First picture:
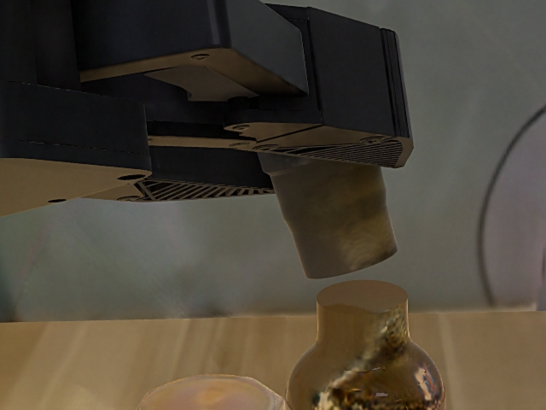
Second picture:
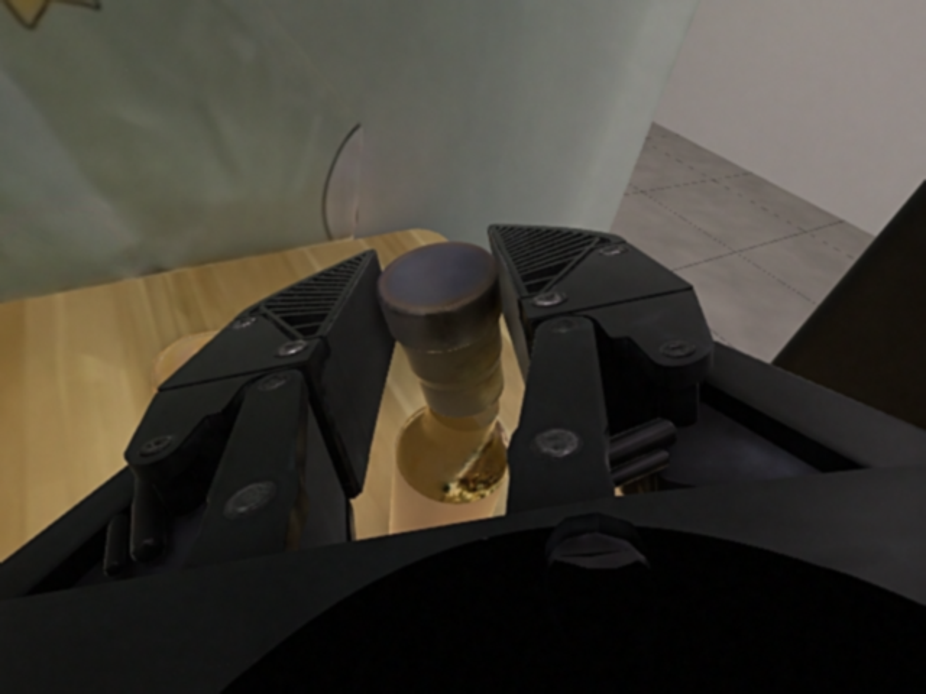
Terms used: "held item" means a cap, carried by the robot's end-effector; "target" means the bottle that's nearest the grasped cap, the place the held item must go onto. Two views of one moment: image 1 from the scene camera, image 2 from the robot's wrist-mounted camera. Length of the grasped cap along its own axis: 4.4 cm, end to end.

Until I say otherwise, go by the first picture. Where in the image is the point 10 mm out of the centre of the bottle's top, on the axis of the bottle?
(360, 262)
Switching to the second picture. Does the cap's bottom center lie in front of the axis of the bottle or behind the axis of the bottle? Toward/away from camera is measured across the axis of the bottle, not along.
in front
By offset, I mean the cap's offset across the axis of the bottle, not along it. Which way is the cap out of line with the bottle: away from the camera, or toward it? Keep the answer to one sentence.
It is out of line toward the camera.
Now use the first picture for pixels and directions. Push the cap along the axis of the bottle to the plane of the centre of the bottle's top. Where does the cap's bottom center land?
(353, 298)
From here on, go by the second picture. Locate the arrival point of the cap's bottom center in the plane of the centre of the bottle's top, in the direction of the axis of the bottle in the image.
(459, 406)
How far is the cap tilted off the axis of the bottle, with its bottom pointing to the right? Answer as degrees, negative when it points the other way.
18.0
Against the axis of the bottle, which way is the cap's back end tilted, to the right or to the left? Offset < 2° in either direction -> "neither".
left
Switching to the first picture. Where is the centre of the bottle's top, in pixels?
(361, 296)
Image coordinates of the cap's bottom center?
(351, 263)
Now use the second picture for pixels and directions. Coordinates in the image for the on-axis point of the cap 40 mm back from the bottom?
(437, 287)
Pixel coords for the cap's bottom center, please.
(463, 386)
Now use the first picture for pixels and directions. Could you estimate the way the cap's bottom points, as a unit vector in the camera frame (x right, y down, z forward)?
[0.29, 0.95, 0.12]
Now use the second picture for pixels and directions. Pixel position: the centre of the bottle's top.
(463, 401)
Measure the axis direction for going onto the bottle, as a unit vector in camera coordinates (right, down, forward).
[-0.14, 0.71, 0.69]
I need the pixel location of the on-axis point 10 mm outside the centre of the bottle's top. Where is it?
(468, 382)
